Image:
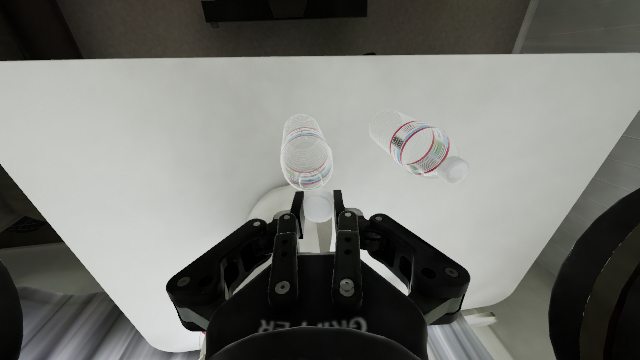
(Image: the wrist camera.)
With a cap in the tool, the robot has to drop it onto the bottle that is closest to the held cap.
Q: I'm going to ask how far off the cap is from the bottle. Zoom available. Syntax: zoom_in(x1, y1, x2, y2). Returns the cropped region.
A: zoom_in(260, 150, 360, 250)
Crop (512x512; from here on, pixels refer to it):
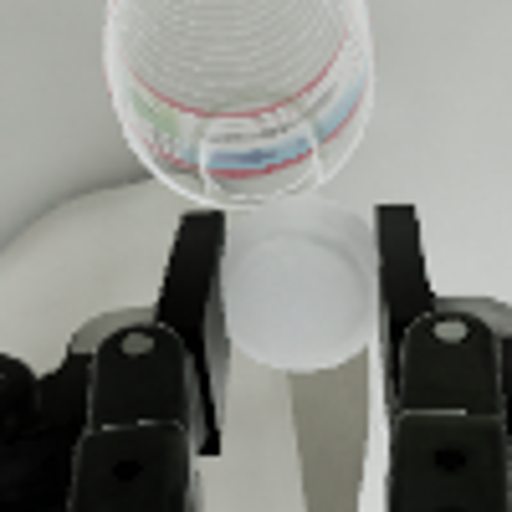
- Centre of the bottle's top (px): [263, 179]
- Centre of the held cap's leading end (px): [301, 267]
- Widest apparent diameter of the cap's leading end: 167 px
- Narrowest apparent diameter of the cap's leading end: 143 px
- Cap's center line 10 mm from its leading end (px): [301, 299]
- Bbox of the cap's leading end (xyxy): [217, 193, 384, 337]
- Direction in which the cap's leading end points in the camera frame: [0.00, -0.42, 0.91]
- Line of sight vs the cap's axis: 31 deg
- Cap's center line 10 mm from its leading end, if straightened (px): [308, 302]
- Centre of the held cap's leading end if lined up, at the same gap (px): [278, 258]
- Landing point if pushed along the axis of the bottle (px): [283, 187]

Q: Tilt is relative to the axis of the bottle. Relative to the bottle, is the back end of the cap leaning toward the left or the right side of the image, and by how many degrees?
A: Toward the left side, 6 degrees

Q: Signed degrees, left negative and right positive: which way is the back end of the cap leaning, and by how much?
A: -6°
